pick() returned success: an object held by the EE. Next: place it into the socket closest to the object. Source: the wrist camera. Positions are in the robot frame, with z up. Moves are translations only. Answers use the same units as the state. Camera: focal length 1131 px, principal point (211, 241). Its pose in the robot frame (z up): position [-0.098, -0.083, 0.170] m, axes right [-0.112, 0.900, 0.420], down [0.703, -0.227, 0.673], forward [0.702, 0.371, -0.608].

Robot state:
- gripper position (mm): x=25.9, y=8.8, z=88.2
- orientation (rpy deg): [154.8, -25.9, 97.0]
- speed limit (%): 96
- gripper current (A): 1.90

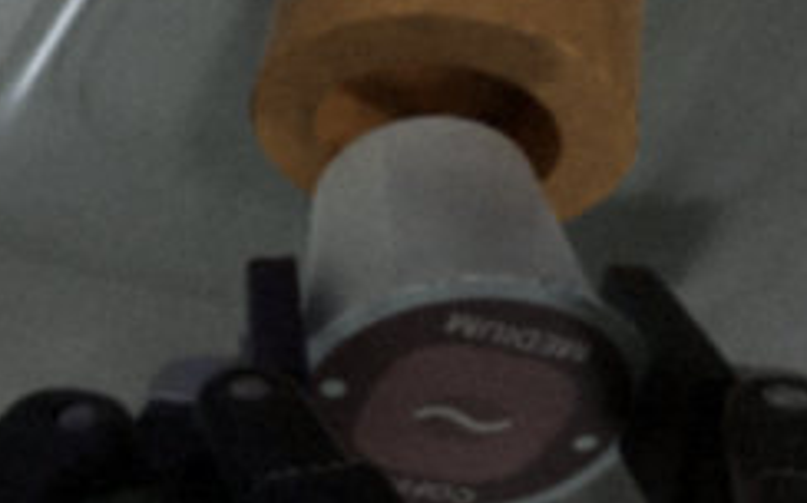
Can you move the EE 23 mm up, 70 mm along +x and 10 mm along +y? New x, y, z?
x=95.9, y=18.8, z=111.2
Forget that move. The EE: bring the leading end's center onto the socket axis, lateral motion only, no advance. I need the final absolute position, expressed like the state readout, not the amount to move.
x=26.1, y=9.2, z=88.4
